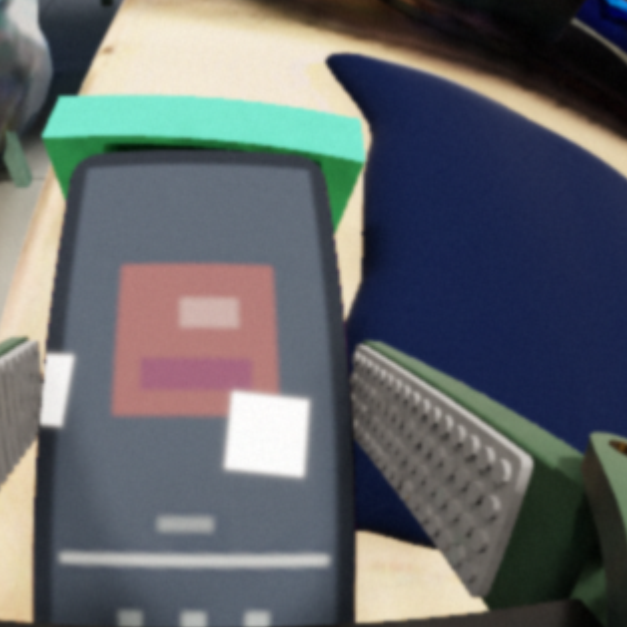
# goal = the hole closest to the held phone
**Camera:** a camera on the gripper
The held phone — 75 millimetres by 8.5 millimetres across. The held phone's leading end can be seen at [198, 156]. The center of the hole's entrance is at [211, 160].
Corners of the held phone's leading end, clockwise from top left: [86, 151], [310, 153], [305, 170], [90, 168]
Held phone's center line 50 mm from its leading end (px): [196, 293]
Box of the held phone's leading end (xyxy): [86, 151, 310, 170]
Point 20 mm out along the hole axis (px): [205, 198]
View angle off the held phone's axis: 44.8 deg
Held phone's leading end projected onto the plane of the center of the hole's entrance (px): [206, 109]
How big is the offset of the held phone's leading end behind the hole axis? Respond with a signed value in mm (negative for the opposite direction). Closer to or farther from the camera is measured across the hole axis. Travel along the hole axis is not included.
-25.0
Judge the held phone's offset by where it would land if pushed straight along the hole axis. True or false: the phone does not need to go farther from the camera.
False
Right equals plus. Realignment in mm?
4.5 mm
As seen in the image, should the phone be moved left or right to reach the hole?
Right
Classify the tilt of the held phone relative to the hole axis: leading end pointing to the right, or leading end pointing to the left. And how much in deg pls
Left, 6.0 deg
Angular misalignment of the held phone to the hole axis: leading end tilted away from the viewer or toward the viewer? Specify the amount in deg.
Toward, 0.3 deg
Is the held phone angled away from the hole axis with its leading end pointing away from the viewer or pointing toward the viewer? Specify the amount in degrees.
Toward, 0.3 deg
